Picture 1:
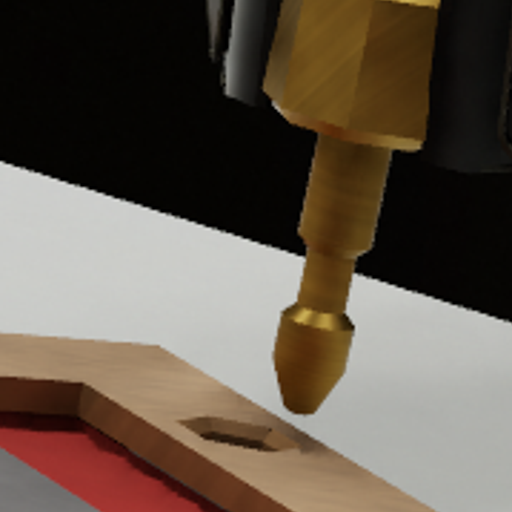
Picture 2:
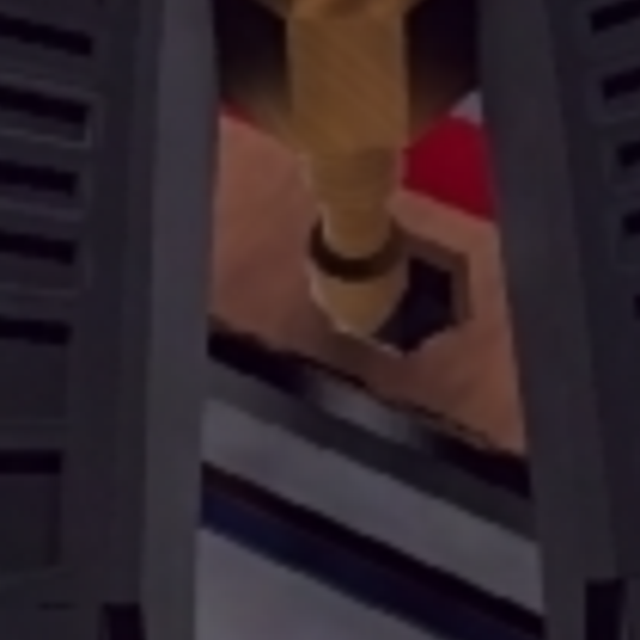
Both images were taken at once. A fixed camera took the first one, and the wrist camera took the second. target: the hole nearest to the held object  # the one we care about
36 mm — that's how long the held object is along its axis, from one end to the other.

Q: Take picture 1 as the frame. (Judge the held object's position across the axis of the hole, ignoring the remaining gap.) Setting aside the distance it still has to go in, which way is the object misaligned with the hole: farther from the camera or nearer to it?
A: Farther

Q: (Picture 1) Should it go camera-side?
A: Yes.

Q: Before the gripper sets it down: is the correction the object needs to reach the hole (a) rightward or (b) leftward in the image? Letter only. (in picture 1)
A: b

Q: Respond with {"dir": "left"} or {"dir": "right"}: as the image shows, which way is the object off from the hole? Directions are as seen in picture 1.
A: {"dir": "right"}
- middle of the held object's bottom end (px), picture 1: [298, 412]
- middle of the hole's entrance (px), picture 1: [239, 434]
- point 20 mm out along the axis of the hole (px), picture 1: [288, 190]
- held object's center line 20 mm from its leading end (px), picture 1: [349, 170]
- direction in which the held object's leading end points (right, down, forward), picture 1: [-0.21, 0.95, 0.22]
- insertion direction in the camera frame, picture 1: [-0.20, 0.96, 0.21]
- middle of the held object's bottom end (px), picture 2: [360, 321]
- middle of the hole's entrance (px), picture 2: [400, 290]
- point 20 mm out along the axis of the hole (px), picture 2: [397, 78]
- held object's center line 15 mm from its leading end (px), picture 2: [353, 162]
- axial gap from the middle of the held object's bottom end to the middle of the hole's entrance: 0.002 m
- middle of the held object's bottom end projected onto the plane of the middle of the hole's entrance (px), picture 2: [361, 343]
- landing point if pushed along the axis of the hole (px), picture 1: [293, 439]

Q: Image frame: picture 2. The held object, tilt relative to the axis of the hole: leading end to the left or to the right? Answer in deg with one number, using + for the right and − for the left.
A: 1

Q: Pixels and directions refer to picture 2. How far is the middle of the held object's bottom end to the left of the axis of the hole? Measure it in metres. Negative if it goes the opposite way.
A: 0.003
